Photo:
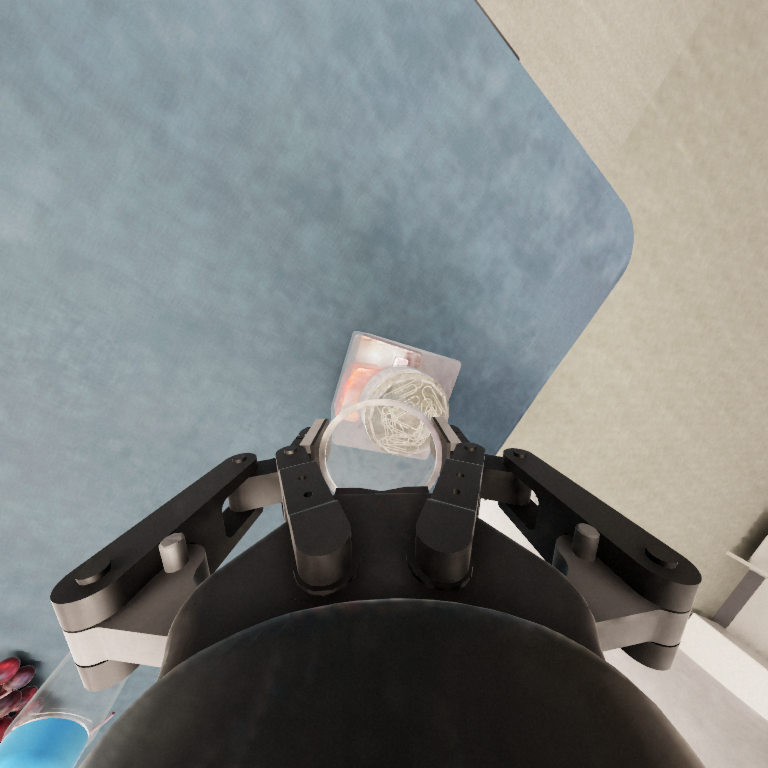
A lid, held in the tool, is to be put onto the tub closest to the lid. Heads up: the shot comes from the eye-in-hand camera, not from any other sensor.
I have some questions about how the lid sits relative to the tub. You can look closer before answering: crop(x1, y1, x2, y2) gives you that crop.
crop(260, 310, 540, 590)
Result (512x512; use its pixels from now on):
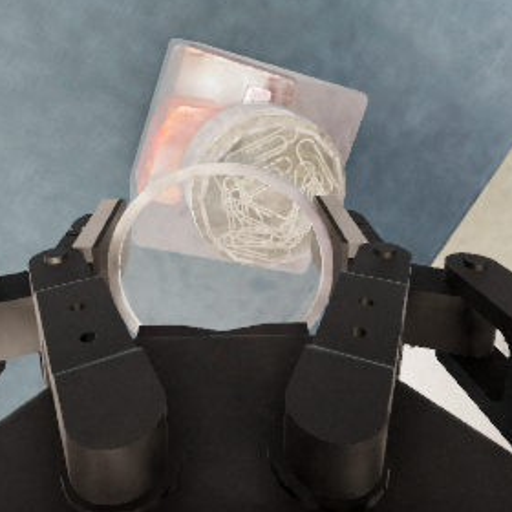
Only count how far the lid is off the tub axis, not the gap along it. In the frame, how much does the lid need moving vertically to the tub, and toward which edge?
5 mm, toward the top edge
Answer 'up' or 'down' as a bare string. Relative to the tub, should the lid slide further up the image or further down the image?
up
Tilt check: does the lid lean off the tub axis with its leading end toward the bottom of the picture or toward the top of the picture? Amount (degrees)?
0°
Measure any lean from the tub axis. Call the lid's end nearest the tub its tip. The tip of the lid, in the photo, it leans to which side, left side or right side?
right
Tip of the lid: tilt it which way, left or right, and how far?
11° to the left
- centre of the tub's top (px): [274, 197]
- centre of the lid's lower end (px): [220, 251]
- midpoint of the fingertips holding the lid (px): [220, 227]
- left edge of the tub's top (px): [199, 203]
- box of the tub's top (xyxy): [200, 123, 344, 266]
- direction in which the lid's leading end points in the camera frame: [-0.02, -0.22, 0.98]
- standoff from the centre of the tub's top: 2.7 cm
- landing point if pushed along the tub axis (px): [205, 217]
